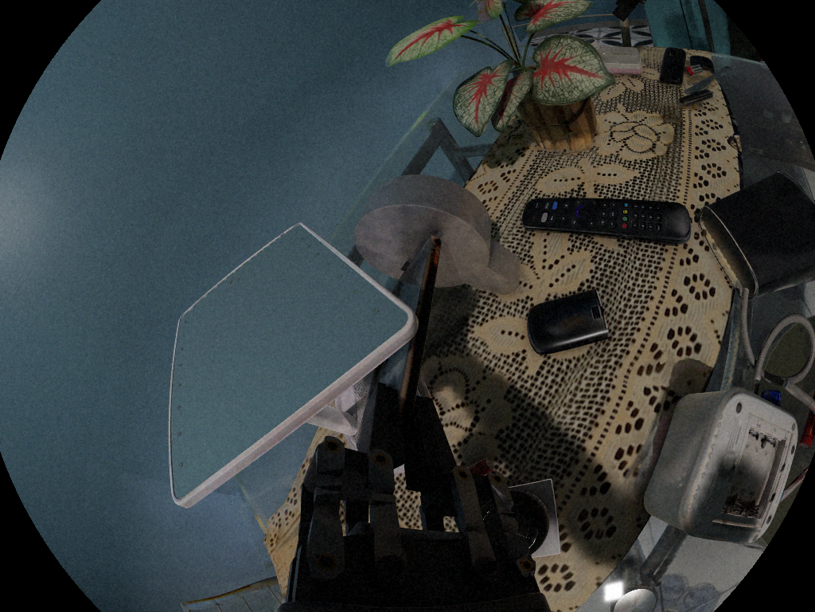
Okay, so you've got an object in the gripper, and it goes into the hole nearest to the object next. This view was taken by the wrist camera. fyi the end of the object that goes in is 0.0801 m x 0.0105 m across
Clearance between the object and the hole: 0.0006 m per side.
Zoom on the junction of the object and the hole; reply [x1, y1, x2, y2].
[310, 150, 570, 410]
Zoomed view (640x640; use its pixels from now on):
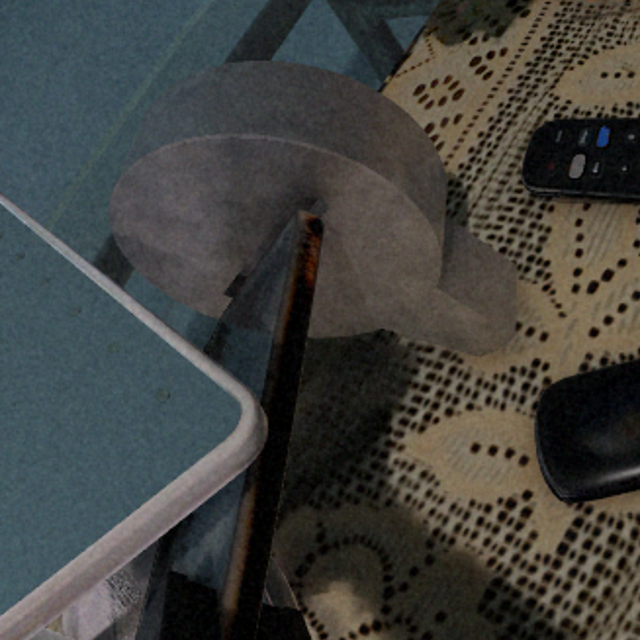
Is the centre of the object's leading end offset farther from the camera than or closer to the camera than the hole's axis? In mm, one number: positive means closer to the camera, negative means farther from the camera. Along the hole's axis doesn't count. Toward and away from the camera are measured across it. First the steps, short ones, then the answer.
Leading end at (266, 271), hole at (271, 254)
Gap along the axis ≈ 7.8 mm
Pushed straight in, it lands at (270, 254)
Its miss has a component of 0.1 px closer to the camera
Scale that way ≈ 1.48 px/mm
Offset = 0.1 / 1.48 = 0.1 mm
Answer: 0.1
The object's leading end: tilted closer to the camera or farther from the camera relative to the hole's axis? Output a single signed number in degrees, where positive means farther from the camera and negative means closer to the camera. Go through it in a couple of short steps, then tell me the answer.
If it were straight, the object would be seen about 57° from end-on
It's seen about 47° from end-on
Its tail end leans 57 - 47 = 10° closer to the camera, so its leading end points farther from the camera
Answer: 10
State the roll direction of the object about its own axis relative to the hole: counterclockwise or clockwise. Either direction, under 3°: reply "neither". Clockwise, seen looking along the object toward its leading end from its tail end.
neither
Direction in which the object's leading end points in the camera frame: [0.18, -0.81, 0.56]
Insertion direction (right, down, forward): [0.21, -0.89, 0.40]
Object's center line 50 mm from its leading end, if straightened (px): (238, 391)
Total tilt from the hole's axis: 11°
